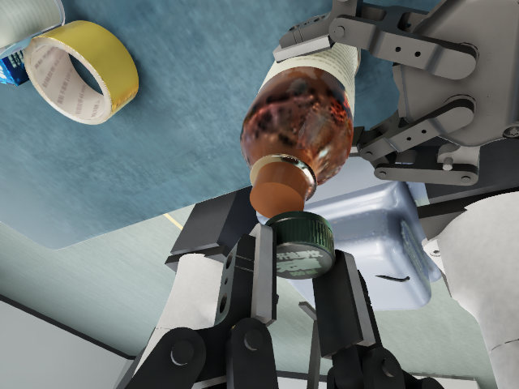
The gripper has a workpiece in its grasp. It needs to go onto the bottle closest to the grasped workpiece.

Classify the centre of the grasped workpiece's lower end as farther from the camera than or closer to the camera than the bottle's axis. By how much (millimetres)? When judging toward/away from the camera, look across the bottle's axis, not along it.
7 mm farther
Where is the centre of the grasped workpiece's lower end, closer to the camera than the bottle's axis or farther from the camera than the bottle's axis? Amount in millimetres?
7 mm farther
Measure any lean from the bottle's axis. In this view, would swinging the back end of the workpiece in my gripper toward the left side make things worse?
No
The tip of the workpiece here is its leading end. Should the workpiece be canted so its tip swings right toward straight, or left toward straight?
Right
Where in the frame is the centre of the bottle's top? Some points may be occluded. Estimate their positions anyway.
(276, 203)
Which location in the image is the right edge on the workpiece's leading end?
(331, 235)
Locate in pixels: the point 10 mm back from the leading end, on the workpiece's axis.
(297, 251)
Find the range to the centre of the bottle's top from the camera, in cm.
12.8 cm
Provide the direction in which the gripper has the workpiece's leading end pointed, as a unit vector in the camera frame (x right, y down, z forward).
[0.06, -0.73, 0.68]
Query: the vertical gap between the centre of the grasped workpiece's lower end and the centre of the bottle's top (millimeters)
8
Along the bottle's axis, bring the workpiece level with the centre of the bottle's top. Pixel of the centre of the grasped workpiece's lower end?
(299, 218)
